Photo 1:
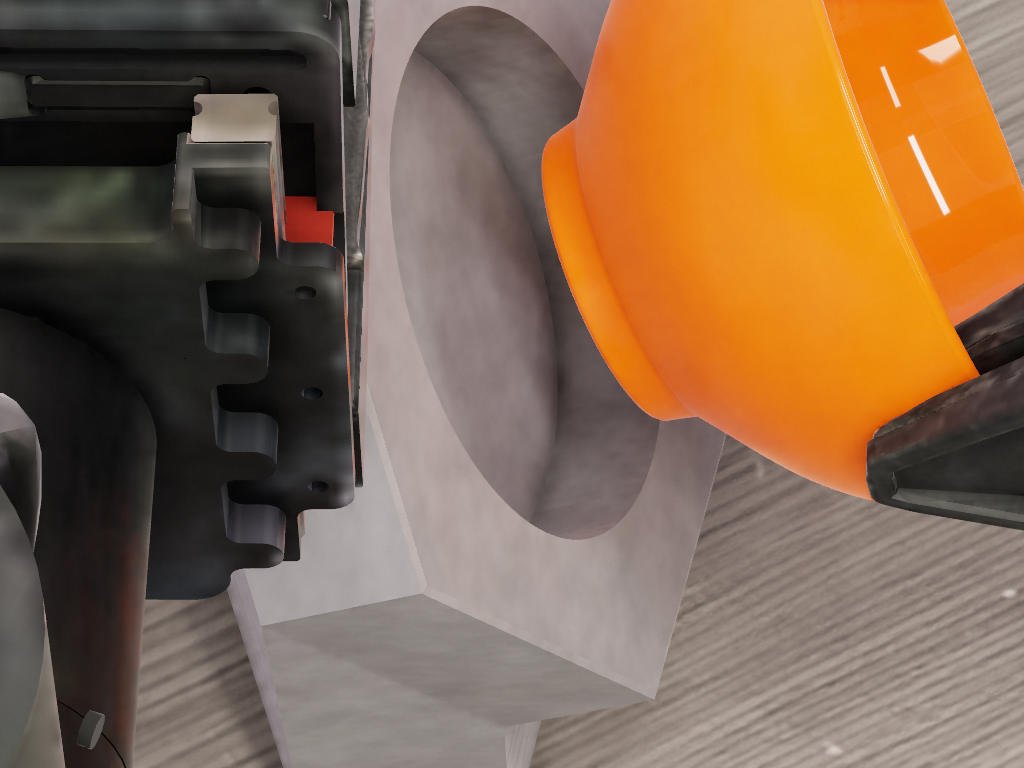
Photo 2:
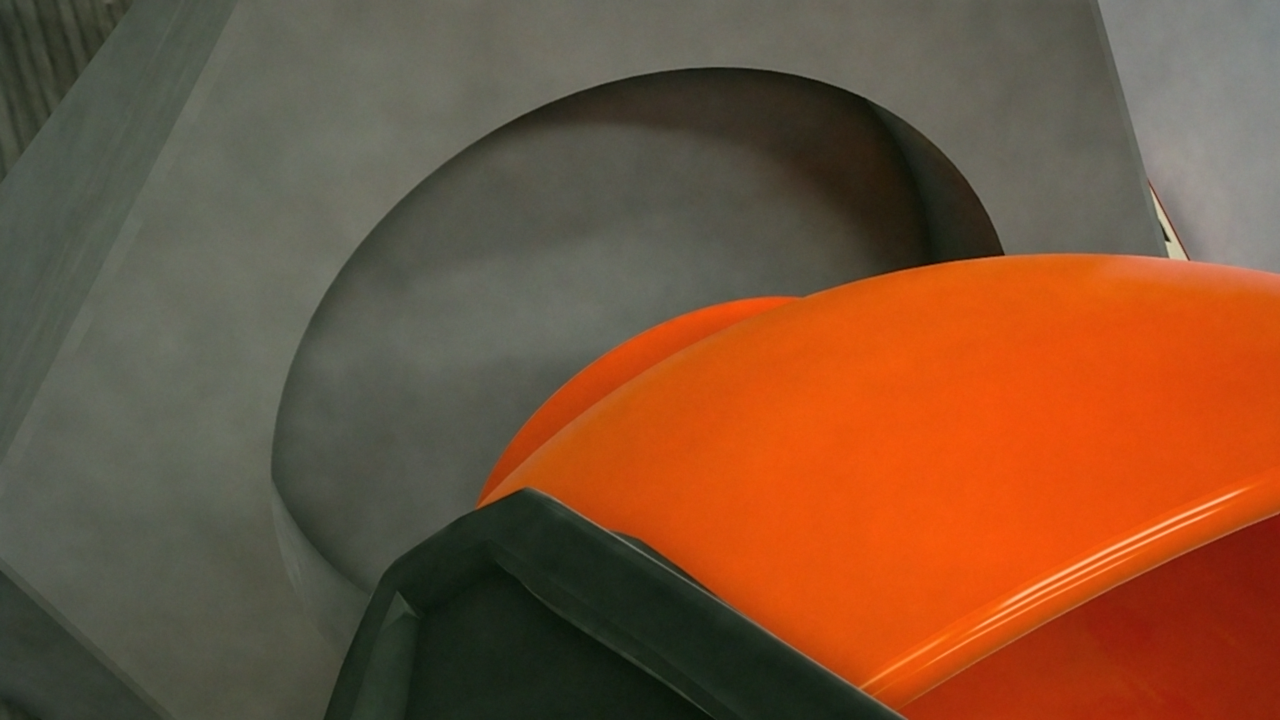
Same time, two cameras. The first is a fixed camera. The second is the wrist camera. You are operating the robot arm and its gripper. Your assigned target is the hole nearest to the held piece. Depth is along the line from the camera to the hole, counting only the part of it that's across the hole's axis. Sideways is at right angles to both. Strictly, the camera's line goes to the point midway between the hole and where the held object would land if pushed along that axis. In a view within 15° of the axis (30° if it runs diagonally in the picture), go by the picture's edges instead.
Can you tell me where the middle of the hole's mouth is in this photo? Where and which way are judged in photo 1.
(533, 271)
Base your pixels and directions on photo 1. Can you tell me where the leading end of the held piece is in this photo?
(608, 278)
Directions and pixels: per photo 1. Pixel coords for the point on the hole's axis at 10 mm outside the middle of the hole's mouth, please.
(588, 257)
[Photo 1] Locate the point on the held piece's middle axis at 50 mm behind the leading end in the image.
(903, 159)
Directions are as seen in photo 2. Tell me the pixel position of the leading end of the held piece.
(693, 487)
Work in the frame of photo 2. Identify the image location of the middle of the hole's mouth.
(672, 448)
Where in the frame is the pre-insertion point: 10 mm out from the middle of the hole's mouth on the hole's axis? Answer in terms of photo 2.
(704, 498)
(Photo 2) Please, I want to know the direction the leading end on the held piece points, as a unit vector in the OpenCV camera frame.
[-0.41, -0.62, 0.67]
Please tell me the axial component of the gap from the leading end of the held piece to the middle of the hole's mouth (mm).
14.8 mm
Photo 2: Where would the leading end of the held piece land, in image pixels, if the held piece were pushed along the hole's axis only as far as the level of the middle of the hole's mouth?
(645, 413)
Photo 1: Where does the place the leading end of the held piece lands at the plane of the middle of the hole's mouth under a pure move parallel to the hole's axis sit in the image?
(526, 298)
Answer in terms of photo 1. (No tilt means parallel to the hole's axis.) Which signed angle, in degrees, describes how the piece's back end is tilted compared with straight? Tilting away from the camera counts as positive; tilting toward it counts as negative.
+11°
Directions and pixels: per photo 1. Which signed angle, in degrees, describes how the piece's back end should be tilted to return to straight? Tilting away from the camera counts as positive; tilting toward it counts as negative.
-11°
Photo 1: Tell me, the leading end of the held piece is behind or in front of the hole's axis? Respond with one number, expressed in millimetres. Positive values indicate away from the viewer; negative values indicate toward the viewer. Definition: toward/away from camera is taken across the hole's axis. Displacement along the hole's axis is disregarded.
-4.6
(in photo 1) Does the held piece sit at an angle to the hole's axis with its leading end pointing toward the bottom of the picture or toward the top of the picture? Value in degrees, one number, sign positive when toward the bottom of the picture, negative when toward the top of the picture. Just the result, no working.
8
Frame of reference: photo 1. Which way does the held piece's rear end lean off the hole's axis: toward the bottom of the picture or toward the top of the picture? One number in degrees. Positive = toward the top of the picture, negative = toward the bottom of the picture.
8
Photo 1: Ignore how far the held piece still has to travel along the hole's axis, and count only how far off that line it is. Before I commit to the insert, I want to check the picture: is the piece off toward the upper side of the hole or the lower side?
It's off toward the lower side in the picture.
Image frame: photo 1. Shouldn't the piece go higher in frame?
Yes
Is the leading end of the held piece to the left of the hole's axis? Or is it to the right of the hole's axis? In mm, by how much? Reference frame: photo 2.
Left, 0.3 mm
